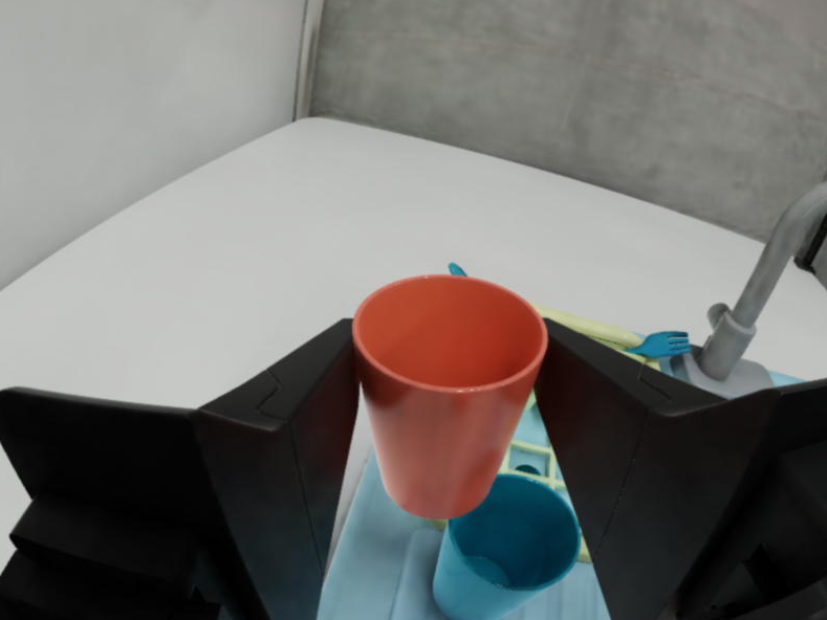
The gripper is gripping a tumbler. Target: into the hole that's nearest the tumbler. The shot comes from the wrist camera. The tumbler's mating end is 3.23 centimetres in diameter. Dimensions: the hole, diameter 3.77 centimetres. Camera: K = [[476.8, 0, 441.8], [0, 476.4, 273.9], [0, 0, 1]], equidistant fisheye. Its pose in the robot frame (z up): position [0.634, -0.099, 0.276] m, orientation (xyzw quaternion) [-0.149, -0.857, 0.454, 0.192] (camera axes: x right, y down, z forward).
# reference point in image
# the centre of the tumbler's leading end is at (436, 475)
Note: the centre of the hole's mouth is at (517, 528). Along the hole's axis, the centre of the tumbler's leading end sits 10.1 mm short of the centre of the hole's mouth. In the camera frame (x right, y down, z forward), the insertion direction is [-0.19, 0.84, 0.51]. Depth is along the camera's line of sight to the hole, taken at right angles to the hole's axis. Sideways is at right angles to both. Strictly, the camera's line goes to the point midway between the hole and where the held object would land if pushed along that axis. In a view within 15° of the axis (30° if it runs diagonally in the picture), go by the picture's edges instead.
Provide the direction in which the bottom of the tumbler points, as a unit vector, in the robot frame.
[-0.11, 0.08, -0.99]
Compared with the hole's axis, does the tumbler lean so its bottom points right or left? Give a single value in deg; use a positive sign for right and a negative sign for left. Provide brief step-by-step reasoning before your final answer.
Bottom at (436, 475)
50 mm back along its center line: (449, 334)
If it were straight, that would be at (481, 341)
The difference has a component of 30.8 px left
At about 4.67 px/mm, that's 30.8 / 4.67 = 6.6 mm
Its tail end leans asin(6.6 / 50) = 8° that way, so its bottom points right
Answer: 8
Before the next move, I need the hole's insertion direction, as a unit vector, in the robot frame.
[0.00, 0.00, -1.00]
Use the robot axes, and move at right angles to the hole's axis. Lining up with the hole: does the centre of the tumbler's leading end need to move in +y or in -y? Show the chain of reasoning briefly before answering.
Move right ≈ 27.6 mm, along [-0.63, 0.77, 0.00]
Move away from the camera ≈ 1.6 mm, along [-0.77, -0.63, 0.00]
y: 27.6 × 0.77 + 1.6 × -0.63 = 20.2 mm
Answer: +y
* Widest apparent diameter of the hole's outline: 128 px
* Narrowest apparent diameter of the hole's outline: 105 px
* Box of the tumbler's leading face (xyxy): [381, 434, 491, 521]
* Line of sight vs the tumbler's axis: 36°
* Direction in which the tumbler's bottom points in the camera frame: [-0.06, 0.86, 0.50]
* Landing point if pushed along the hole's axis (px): (430, 493)
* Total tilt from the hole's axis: 8°
